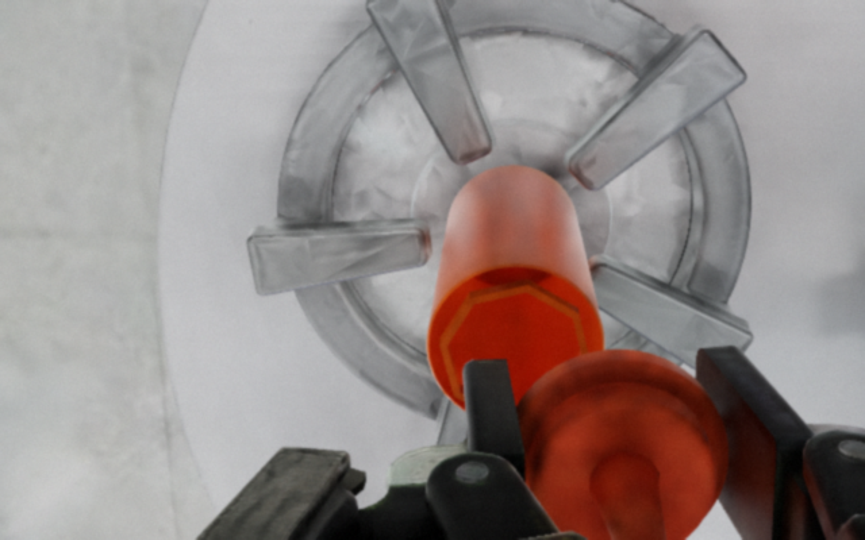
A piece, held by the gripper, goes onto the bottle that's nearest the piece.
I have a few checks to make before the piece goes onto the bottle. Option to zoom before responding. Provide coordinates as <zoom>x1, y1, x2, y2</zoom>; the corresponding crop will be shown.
<zoom>300, 20, 820, 540</zoom>
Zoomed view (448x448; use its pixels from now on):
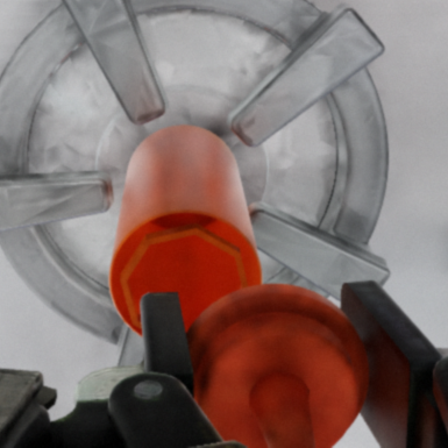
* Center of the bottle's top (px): (185, 289)
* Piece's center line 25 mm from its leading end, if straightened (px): (287, 446)
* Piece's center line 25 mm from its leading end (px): (296, 439)
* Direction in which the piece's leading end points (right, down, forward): [0.00, -0.28, 0.96]
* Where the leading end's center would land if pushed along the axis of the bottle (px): (251, 297)

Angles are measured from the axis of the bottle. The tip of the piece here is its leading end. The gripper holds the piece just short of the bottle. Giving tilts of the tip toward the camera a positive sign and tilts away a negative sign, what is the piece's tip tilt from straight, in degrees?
-2.3°

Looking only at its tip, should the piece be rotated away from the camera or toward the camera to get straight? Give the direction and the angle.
Toward the camera, 2.3°
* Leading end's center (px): (268, 368)

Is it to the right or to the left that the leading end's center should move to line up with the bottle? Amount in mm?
Left, 14 mm

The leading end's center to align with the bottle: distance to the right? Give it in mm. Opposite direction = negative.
-14

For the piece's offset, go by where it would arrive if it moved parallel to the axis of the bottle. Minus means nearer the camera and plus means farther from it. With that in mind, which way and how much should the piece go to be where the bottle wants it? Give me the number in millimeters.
-4 mm

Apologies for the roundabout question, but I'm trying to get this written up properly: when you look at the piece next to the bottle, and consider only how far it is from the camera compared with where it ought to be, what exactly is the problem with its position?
It's too far from the camera

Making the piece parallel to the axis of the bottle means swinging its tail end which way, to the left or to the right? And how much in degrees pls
Left, 3.7°

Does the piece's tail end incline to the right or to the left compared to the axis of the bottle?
Right
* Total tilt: 4.3°
